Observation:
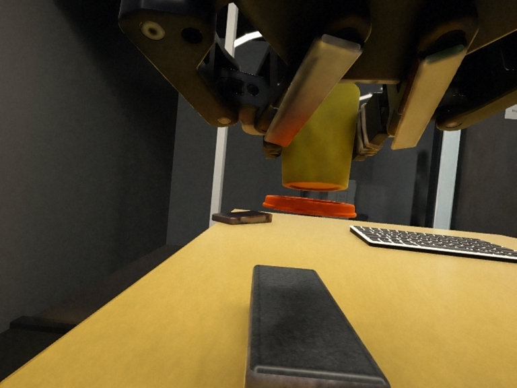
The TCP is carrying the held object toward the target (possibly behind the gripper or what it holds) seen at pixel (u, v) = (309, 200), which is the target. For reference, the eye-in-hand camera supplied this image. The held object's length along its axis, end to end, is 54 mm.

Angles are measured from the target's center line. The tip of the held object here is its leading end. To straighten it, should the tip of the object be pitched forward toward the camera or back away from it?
The tip should be pitched back away from the camera.

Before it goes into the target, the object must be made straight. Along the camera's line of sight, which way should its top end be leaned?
Toward the camera

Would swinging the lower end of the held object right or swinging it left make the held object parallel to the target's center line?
Left

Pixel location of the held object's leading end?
(314, 187)

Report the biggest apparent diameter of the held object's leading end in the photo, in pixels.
66 px

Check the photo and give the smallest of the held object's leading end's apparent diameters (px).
9 px

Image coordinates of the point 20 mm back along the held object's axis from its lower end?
(316, 152)

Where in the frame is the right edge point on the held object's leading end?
(347, 189)

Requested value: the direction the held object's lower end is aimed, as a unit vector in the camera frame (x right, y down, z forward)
[-0.08, 0.99, -0.11]

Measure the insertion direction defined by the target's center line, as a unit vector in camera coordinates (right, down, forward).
[-0.09, 0.99, 0.03]

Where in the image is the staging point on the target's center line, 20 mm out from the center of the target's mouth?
(312, 165)

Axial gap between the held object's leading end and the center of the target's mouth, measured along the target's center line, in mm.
7.5 mm

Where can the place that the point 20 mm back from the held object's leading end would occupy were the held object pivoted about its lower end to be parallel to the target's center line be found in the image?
(317, 151)

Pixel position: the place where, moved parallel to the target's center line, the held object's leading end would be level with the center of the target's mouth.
(312, 200)
